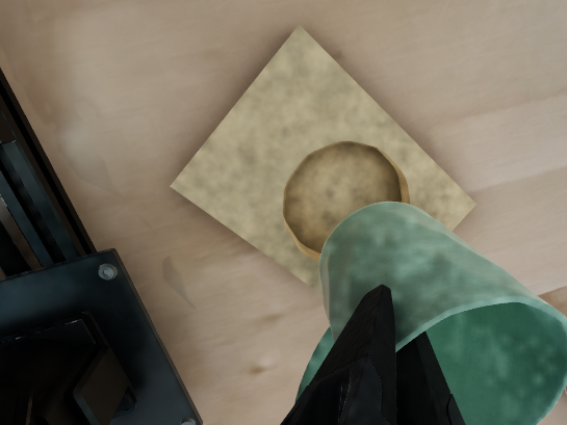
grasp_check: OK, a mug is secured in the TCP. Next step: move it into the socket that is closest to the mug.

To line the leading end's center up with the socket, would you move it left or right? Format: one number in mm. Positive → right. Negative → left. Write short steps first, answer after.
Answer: Leading end at [380, 259], socket at [348, 208]
Gap along the axis ≈ 19.8 mm
Pushed straight in, it lands at [372, 247]
Its miss has a component of 24.1 px right
Scale that way ≈ 1.71 px/mm
Offset = 24.1 / 1.71 = 14.1 mm
So: -14.1
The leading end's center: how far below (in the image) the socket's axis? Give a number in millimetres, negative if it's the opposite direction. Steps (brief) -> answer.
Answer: Leading end at [380, 259], socket at [348, 208]
Gap along the axis ≈ 19.8 mm
Pushed straight in, it lands at [372, 247]
Its miss has a component of 40.9 px down in the image
Scale that way ≈ 1.66 px/mm
Offset = 40.9 / 1.66 = 24.6 mm
So: 24.6
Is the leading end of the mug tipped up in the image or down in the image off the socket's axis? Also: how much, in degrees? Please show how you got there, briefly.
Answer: Leading end at [380, 259]
50 mm back along its center line: [415, 313]
If it were straight, that would be at [408, 299]
The difference has a component of 15.6 px down in the image
At about 2.02 px/mm, that's 15.6 / 2.02 = 7.7 mm
Its back end leans asin(7.7 / 50) = 9° that way, so its leading end points up in the image
So: up, 9°
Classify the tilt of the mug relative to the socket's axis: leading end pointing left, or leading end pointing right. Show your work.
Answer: Leading end at [380, 259]
50 mm back along its center line: [415, 313]
If it were straight, that would be at [408, 299]
The difference has a component of 8.5 px right
At about 2.17 px/mm, that's 8.5 / 2.17 = 3.9 mm
Its back end leans asin(3.9 / 50) = 4° that way, so its leading end points left
So: left
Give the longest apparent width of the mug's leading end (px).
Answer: 125 px
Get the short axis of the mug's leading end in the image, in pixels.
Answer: 102 px
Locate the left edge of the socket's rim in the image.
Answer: [282, 211]
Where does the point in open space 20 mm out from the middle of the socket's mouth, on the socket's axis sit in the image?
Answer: [354, 217]
